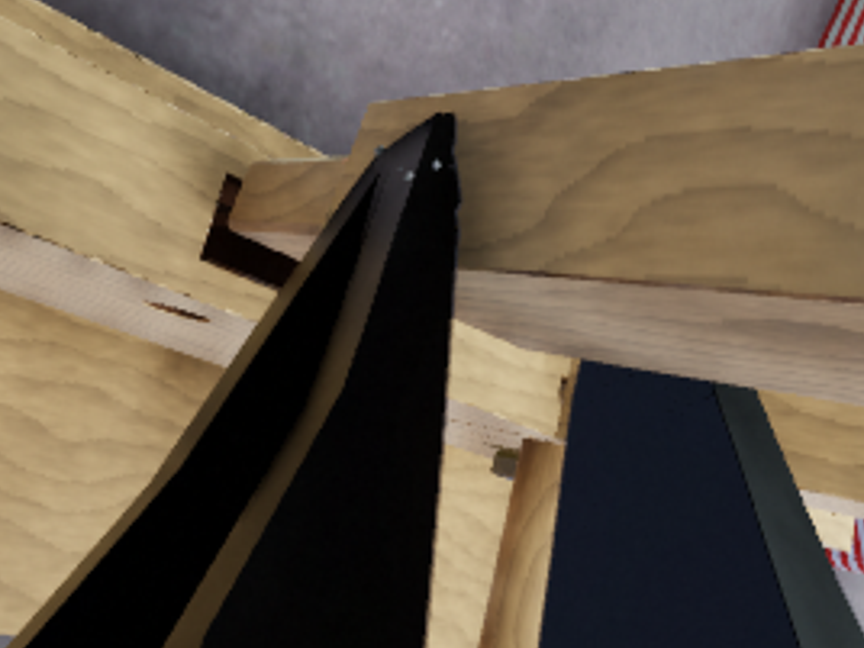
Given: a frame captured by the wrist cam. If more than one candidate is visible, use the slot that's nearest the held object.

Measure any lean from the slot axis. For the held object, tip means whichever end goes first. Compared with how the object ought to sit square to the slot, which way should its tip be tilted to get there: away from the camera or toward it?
Toward it

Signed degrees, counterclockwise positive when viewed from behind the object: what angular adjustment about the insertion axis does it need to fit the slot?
+2

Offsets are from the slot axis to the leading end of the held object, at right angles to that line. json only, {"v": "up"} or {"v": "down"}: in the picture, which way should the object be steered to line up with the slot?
{"v": "down"}

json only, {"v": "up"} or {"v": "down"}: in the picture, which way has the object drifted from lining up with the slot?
{"v": "up"}

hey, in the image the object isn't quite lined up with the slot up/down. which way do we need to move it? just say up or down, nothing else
down
